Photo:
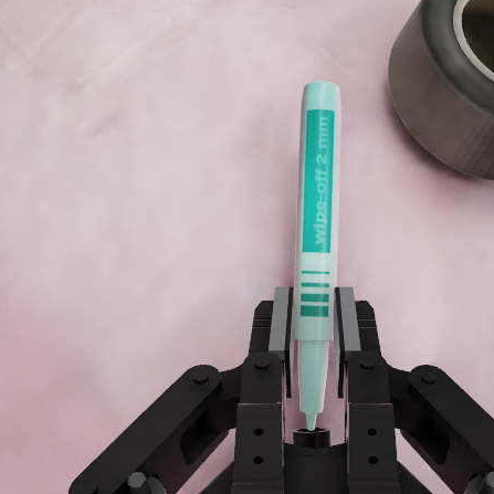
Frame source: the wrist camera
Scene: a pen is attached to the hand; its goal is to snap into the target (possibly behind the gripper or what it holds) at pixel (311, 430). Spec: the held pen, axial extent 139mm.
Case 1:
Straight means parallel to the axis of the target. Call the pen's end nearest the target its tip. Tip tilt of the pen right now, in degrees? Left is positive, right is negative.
+3.9°

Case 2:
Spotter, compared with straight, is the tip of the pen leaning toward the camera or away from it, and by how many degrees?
Away from the camera, 7.7°

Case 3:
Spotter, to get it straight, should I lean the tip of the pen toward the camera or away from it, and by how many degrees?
Toward the camera, 7.7°

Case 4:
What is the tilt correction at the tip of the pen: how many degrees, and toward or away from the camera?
7.7° toward the camera
